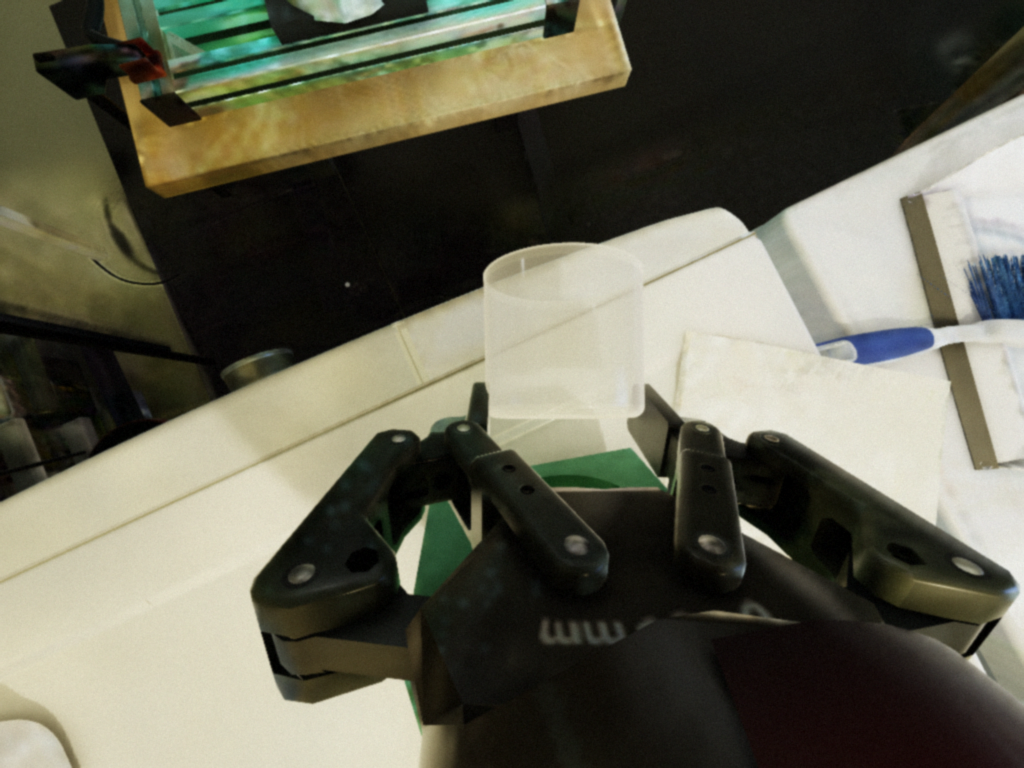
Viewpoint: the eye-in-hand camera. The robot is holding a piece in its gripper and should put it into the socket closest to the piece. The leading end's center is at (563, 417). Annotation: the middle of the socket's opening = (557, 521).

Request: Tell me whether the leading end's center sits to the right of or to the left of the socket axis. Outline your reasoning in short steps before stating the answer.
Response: Leading end at (563, 417), socket at (557, 521)
Gap along the axis ≈ 35.0 mm
Pushed straight in, it lands at (572, 493)
Its miss has a component of 18.3 px right
Scale that way ≈ 2.48 px/mm
Offset = 18.3 / 2.48 = 7.4 mm
Answer: Right

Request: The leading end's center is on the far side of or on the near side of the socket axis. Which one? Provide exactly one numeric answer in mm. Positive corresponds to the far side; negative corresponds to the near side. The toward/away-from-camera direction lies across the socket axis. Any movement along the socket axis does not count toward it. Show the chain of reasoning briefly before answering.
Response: Leading end at (563, 417), socket at (557, 521)
Gap along the axis ≈ 35.0 mm
Pushed straight in, it lands at (572, 493)
Its miss has a component of 26.0 px to the far side
Scale that way ≈ 1.49 px/mm
Offset = 26.0 / 1.49 = 17.4 mm
Answer: 17.4

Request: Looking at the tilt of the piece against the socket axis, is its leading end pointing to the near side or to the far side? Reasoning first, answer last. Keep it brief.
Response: If it were straight, the piece would be seen about 67° from end-on
It's seen about 91° from end-on
Its back end leans 91 - 67 = 24° to the far side, so its leading end points to the near side
Answer: Near side

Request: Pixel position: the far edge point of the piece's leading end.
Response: (558, 419)

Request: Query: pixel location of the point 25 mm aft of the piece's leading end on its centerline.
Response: (562, 356)

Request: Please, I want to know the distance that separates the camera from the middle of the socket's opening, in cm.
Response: 16.3 cm

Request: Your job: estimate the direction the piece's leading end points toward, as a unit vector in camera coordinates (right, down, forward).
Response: [0.00, 0.99, -0.10]

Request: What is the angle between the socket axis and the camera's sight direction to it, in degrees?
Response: 53

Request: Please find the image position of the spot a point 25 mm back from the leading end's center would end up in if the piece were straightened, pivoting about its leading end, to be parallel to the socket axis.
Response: (556, 357)
